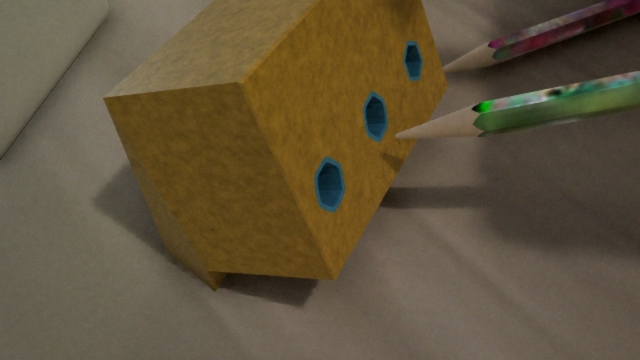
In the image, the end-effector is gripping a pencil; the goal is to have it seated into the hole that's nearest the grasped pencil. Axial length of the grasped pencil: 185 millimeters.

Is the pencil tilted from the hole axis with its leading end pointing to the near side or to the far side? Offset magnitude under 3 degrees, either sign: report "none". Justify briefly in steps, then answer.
If it were straight, the pencil would be seen about 62° from end-on
It's seen about 73° from end-on
Its tail end leans 73 - 62 = 11° to the far side, so its leading end points to the near side
So: Near side
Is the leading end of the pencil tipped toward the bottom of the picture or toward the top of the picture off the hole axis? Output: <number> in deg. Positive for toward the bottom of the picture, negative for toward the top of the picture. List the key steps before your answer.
Leading end at [395, 136]
30 mm back along its center line: [533, 110]
If it were straight, that would be at [528, 129]
The difference has a component of 18.4 px toward the top of the picture
At about 4.92 px/mm, that's 18.4 / 4.92 = 3.7 mm
Its tail end leans asin(3.7 / 30) = 7° that way, so its leading end points toward the bottom of the picture
So: 7
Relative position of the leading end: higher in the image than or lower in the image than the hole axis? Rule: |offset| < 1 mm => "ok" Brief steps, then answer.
Leading end at [395, 136], hole at [375, 116]
Gap along the axis ≈ 7.0 mm
Pushed straight in, it lands at [368, 137]
Its miss has a component of 20.6 px toward the bottom of the picture
Scale that way ≈ 4.35 px/mm
Offset = 20.6 / 4.35 = 4.7 mm
So: Lower
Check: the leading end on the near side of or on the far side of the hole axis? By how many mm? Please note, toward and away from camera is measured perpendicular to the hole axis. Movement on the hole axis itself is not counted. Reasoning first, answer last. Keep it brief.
Leading end at [395, 136], hole at [375, 116]
Gap along the axis ≈ 7.0 mm
Pushed straight in, it lands at [368, 137]
Its miss has a component of 8.2 px to the near side
Scale that way ≈ 2.15 px/mm
Offset = 8.2 / 2.15 = 3.8 mm
So: Near side, 3.8 mm
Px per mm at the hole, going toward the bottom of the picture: 4.3
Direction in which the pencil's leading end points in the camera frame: [-0.91, 0.16, 0.39]
